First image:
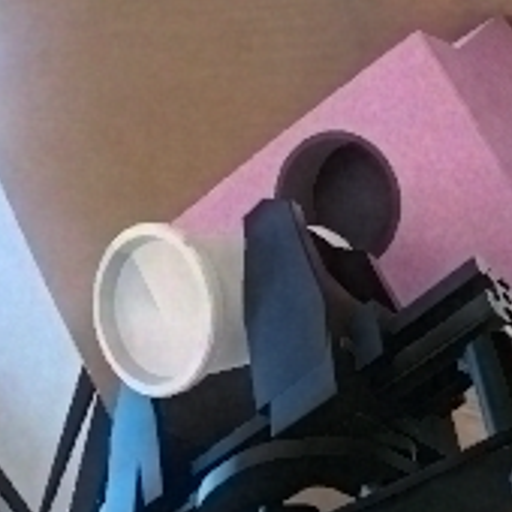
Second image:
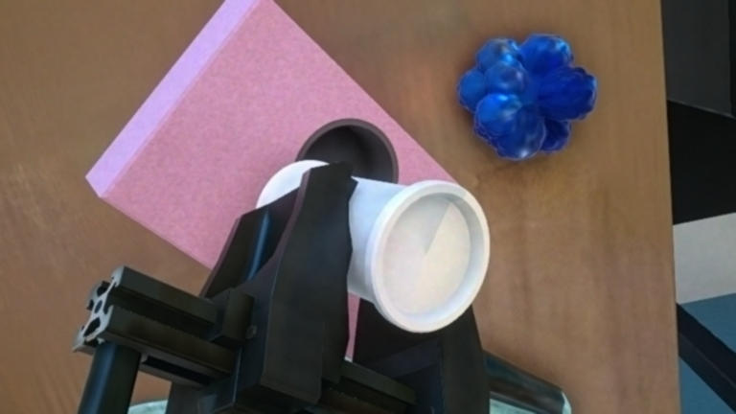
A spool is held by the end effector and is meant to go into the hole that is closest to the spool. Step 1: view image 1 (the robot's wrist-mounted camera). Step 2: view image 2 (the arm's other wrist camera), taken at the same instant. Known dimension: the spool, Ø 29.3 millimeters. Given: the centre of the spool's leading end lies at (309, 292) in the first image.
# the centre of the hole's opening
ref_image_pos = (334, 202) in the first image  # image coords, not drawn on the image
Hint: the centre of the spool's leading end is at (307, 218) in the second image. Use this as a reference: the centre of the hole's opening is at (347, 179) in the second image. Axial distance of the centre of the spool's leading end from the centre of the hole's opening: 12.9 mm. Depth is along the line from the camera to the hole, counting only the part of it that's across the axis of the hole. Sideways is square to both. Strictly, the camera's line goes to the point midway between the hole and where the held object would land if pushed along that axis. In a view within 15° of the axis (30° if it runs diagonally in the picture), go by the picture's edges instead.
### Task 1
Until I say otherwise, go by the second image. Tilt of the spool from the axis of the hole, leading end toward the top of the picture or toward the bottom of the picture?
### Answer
down

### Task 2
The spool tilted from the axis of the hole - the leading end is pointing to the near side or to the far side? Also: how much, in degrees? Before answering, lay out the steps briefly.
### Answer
If it were straight, the spool would be seen about 28° from end-on
It's seen about 31° from end-on
Its tail end leans 31 - 28 = 3° to the far side, so its leading end points to the near side
Answer: 3° to the near side

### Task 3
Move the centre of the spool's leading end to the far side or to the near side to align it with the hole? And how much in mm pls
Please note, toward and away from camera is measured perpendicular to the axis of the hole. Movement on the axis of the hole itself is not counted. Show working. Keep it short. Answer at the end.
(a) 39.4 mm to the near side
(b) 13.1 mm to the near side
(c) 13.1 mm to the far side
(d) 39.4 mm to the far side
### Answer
The second image: leading end at (307, 218), hole at (347, 179)
The first image: leading end at (309, 292), hole at (334, 202)
Let g be the gap along the axis, d the offset away from the second image's camera, and s the offset downward in the second image
s ≈ 13.9 mm
In the second image it looks -5.9 mm out along the axis: 0.5 g + 0.87 d - 0.07 s = -5.9
In the first image it looks 7.8 mm out along the axis: 0.48 g - 0.69 d - 0.54 s = 7.8
Solving: g = 13.0 mm, d = -13.1 mm
Answer: c

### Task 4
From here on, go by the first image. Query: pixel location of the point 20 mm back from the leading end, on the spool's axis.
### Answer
(254, 298)

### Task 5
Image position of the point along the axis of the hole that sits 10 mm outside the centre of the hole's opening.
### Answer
(313, 205)

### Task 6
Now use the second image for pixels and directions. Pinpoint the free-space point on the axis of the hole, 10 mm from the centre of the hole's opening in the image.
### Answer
(364, 185)

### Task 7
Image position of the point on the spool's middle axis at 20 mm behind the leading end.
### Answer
(350, 231)

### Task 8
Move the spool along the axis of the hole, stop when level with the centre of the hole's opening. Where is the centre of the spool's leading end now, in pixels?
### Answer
(287, 207)

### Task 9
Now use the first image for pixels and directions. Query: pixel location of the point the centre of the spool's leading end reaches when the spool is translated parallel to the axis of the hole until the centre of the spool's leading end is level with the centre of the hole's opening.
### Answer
(337, 283)

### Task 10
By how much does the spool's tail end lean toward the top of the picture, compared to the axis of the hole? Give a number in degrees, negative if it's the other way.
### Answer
6

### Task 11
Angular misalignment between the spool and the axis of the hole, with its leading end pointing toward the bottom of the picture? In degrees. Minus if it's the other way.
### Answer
6
